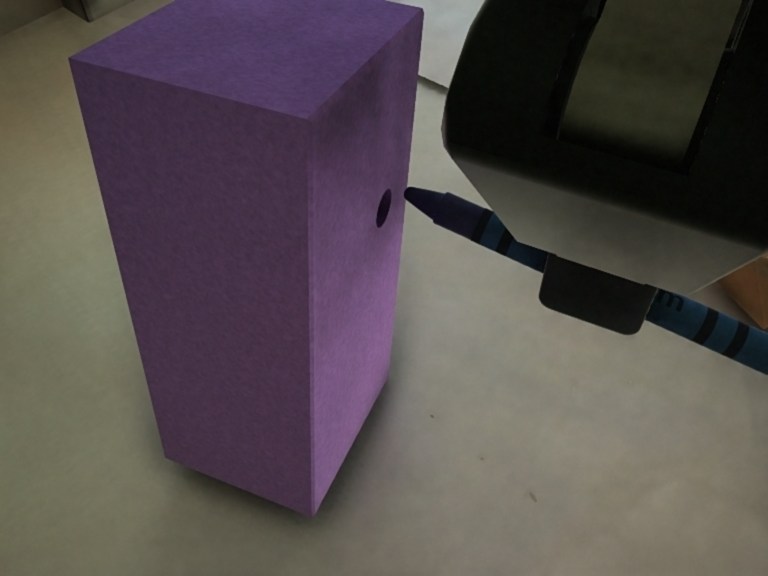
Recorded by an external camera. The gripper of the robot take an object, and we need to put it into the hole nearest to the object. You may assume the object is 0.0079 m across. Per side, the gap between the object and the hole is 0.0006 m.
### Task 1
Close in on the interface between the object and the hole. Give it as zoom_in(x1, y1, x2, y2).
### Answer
zoom_in(330, 70, 540, 280)
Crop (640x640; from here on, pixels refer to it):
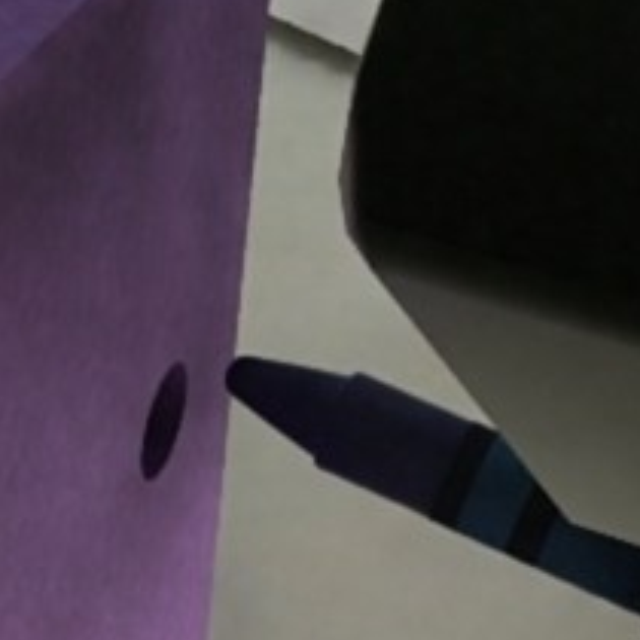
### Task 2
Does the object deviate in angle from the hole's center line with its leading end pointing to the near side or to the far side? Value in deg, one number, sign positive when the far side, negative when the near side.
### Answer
-3
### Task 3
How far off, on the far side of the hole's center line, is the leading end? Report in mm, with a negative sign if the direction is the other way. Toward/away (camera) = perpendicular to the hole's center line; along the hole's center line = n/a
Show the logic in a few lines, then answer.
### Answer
Leading end at [227, 369], hole at [164, 421]
Gap along the axis ≈ 2.6 mm
Pushed straight in, it lands at [195, 360]
Its miss has a component of 13.4 px to the far side
Scale that way ≈ 3.6 px/mm
Offset = 13.4 / 3.6 = 3.7 mm
So: 3.7
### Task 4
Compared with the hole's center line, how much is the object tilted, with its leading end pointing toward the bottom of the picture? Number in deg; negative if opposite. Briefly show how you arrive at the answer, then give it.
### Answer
Leading end at [227, 369]
30 mm back along its center line: [598, 536]
If it were straight, that would be at [620, 477]
The difference has a component of 63.0 px toward the bottom of the picture
At about 14.03 px/mm, that's 63.0 / 14.03 = 4.5 mm
Its tail end leans asin(4.5 / 30) = 9° that way, so its leading end points toward the top of the picture
So: -9
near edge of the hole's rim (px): [147, 418]
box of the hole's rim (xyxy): [141, 361, 187, 481]
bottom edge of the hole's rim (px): [148, 481]
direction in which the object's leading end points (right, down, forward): [-0.89, -0.43, 0.17]
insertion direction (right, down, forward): [-0.93, -0.29, 0.24]
